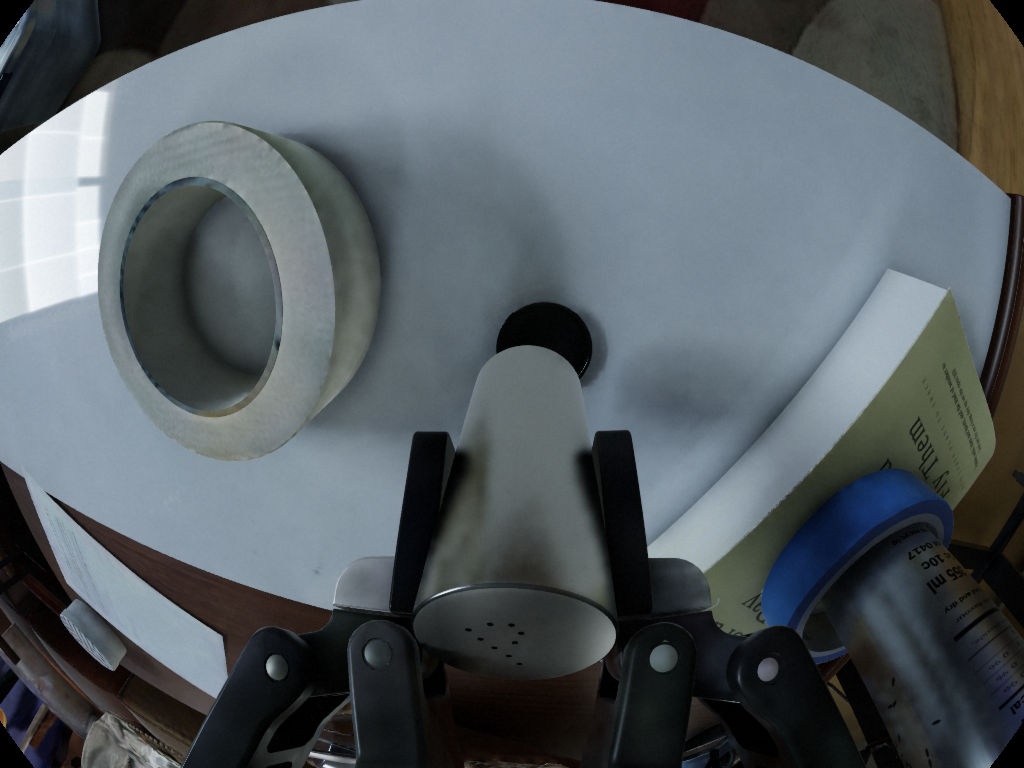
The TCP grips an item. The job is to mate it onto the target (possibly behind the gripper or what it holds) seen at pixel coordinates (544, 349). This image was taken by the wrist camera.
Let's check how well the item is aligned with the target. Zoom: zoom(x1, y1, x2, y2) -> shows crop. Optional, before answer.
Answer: zoom(270, 220, 740, 690)
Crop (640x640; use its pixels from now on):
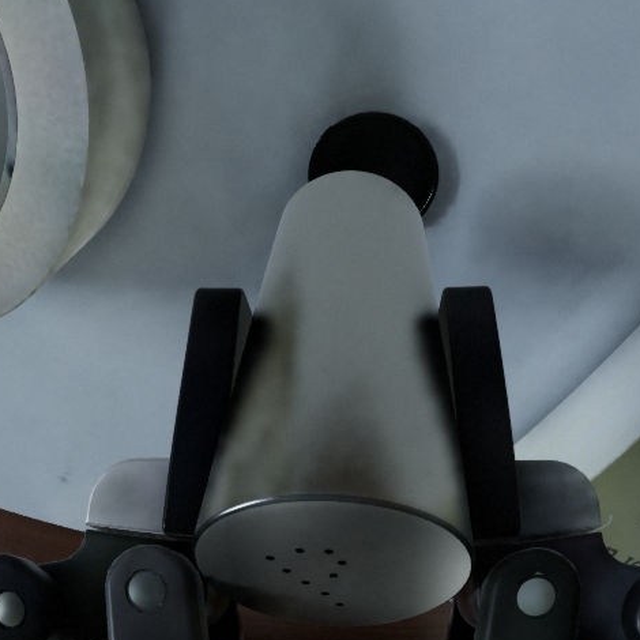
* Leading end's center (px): [351, 238]
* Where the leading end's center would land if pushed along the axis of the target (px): [352, 204]
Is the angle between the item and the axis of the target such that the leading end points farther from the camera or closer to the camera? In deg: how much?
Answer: Closer, 6.6 degrees
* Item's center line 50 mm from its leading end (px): [342, 405]
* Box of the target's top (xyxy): [307, 111, 438, 238]
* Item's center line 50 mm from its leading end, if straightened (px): [346, 375]
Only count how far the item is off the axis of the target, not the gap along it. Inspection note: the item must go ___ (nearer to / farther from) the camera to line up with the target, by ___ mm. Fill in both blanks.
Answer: Nearer to, 7.2 mm
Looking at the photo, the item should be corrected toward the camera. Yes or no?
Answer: Yes
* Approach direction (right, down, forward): [0.05, -0.35, 0.93]
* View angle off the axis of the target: 16.2 degrees
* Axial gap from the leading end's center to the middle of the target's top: 22.5 mm
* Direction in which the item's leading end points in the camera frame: [0.06, -0.46, 0.89]
